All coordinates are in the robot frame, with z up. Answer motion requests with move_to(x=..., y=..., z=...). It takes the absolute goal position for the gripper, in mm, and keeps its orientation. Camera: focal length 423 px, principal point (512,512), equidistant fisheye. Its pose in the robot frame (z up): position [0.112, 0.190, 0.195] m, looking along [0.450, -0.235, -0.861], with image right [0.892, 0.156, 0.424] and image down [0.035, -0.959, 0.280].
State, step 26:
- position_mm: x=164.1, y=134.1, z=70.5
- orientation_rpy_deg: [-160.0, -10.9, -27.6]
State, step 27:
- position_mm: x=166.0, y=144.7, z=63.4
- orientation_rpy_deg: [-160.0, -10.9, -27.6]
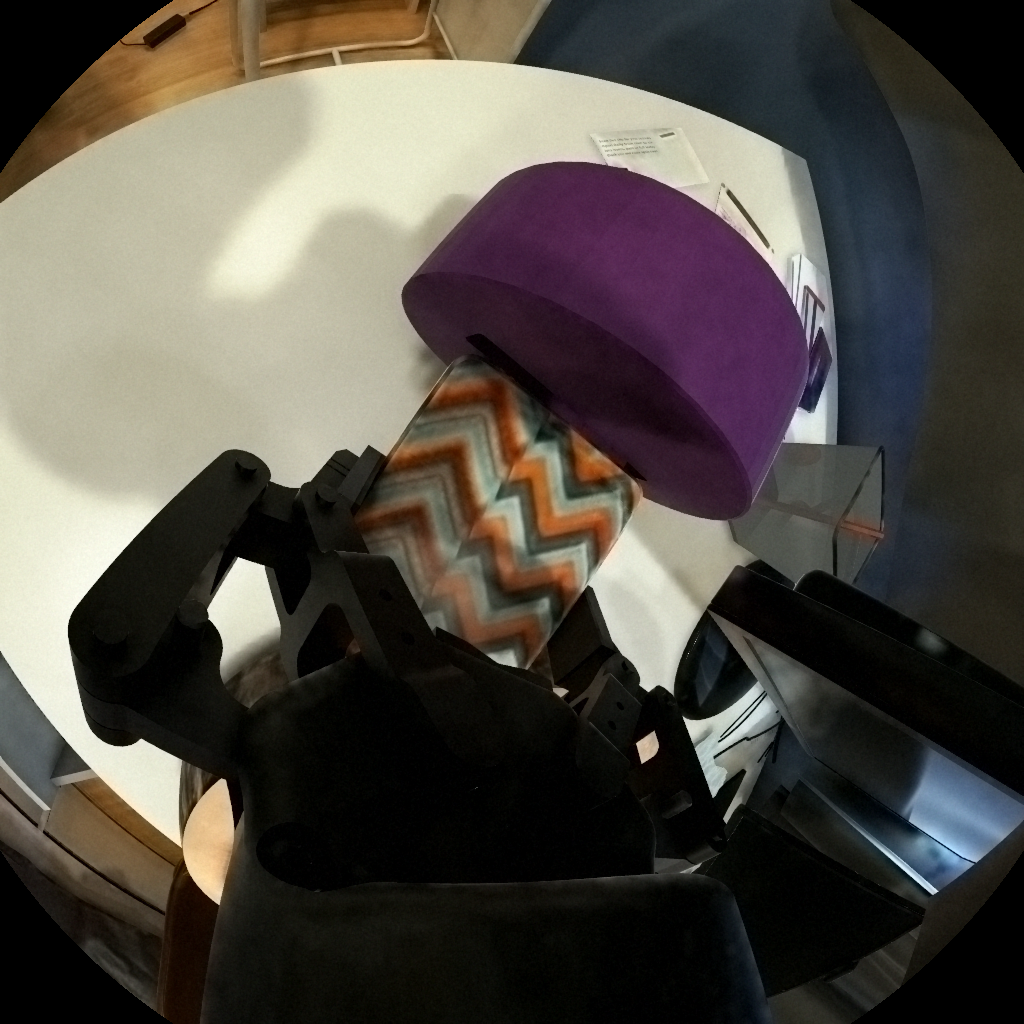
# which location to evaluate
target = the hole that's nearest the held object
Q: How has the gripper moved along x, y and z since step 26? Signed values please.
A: x=1.9, y=10.6, z=-7.1
